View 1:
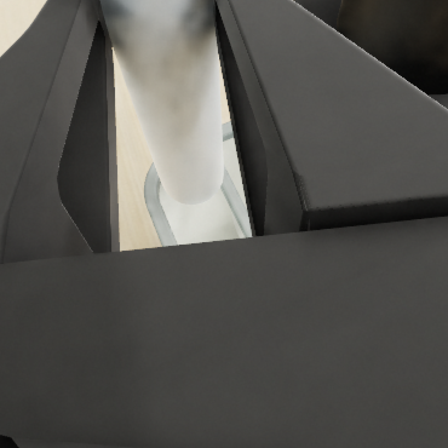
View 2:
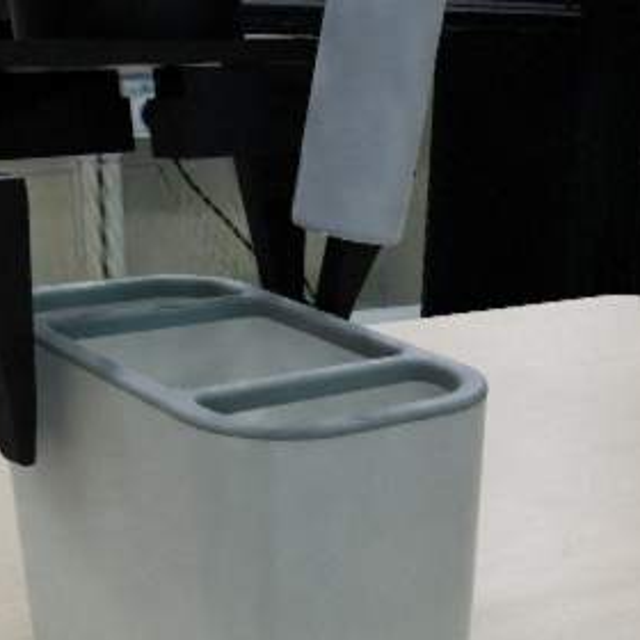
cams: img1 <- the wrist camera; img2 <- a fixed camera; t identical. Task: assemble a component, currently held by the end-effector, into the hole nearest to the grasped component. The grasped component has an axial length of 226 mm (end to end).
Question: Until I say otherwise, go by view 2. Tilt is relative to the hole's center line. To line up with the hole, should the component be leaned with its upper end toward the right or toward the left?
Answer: Its upper end should be leaned toward the left.

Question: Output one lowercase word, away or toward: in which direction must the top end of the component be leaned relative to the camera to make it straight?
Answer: toward

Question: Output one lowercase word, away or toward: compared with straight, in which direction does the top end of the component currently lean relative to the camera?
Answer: away
